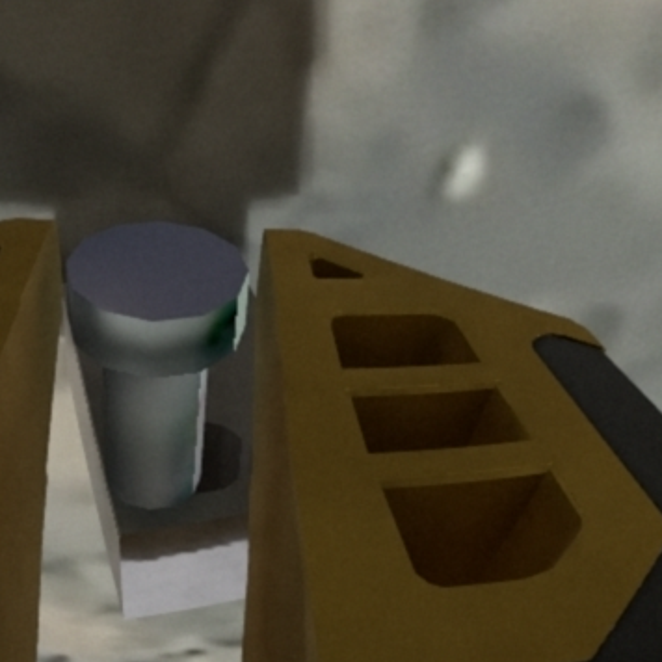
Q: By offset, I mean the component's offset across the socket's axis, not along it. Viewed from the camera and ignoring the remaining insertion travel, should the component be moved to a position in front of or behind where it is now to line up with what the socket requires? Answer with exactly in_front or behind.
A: behind
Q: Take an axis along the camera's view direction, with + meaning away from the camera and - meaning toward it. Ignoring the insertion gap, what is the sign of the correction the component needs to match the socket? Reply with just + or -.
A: +
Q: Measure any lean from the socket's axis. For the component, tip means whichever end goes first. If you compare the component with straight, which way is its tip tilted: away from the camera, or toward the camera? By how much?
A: Toward the camera, 2 degrees
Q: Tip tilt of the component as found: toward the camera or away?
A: As found, the tip is tilted 2° toward the camera.
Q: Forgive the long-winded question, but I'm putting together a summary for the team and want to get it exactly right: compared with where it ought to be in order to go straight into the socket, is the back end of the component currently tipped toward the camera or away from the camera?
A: Away
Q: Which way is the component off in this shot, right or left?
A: It's off to the left.
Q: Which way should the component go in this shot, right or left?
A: It should go right.
